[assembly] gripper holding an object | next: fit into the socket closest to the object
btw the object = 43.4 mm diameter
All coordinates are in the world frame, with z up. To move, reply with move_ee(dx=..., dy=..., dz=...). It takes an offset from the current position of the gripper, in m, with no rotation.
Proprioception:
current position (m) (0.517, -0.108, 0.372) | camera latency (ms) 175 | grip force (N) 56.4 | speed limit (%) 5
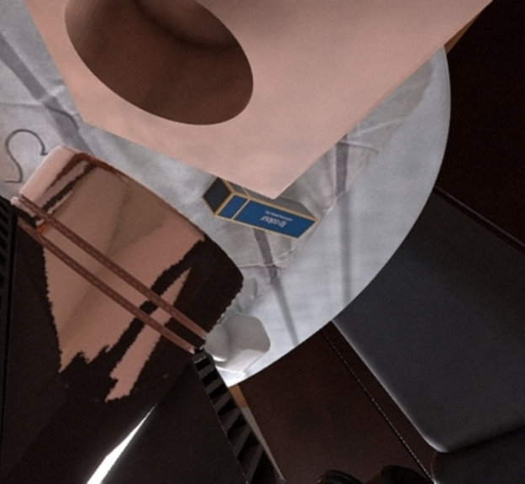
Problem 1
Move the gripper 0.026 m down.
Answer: move_ee(dx=0.000, dy=0.000, dz=-0.026)
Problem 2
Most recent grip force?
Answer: 56.4 N
